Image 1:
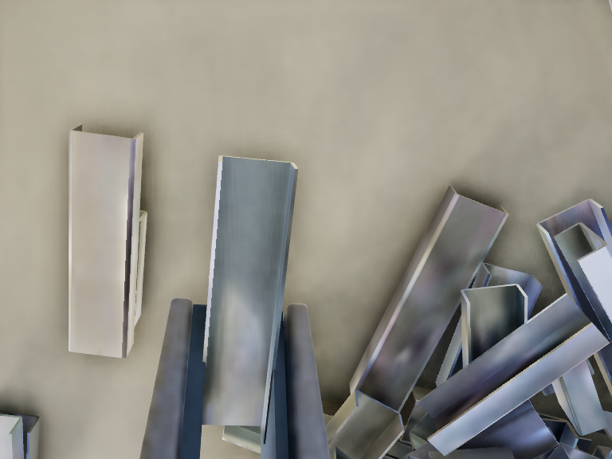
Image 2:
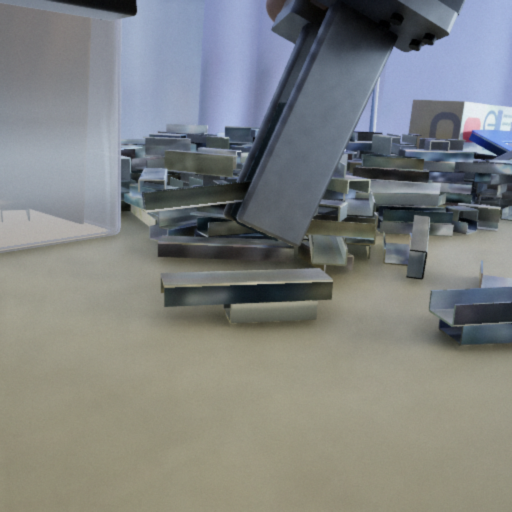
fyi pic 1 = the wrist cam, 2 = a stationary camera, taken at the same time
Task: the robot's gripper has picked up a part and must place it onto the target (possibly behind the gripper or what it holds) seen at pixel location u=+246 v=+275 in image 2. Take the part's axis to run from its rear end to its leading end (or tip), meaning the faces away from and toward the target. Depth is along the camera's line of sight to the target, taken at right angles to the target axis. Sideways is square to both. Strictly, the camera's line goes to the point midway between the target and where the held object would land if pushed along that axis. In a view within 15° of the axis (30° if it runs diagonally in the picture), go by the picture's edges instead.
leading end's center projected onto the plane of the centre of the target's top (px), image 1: (250, 261)
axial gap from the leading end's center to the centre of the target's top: 16 mm
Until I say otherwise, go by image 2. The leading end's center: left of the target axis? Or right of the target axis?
left
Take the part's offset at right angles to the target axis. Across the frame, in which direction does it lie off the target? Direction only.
left
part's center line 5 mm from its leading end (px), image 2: (219, 187)
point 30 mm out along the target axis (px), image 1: (36, 329)
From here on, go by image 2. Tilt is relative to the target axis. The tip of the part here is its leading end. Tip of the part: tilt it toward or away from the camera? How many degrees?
Away, 6°
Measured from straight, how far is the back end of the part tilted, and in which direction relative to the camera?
6°, away from the camera
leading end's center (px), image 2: (221, 202)
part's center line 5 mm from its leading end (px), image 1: (244, 310)
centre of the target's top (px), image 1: (98, 252)
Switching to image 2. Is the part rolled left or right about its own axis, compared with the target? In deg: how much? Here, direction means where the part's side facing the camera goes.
1° right
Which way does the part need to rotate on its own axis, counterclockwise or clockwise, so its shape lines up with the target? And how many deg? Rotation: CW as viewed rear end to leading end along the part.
1° clockwise
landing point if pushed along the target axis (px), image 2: (220, 250)
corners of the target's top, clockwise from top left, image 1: (66, 128), (136, 138), (127, 359), (66, 351)
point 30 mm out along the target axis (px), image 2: (250, 172)
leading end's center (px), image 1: (243, 299)
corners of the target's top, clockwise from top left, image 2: (159, 271), (318, 267), (334, 279), (163, 285)
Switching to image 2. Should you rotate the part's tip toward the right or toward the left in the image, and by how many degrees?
Toward the left, 8°
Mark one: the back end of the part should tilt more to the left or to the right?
right
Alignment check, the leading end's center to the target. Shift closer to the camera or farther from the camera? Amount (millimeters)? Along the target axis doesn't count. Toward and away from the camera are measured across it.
30 mm closer
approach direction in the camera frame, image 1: [0.00, -0.36, 0.93]
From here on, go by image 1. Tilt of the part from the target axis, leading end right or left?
left
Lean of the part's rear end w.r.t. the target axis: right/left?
right
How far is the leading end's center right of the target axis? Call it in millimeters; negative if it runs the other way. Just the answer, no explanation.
+28
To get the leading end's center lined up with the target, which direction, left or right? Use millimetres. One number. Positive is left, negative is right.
+28
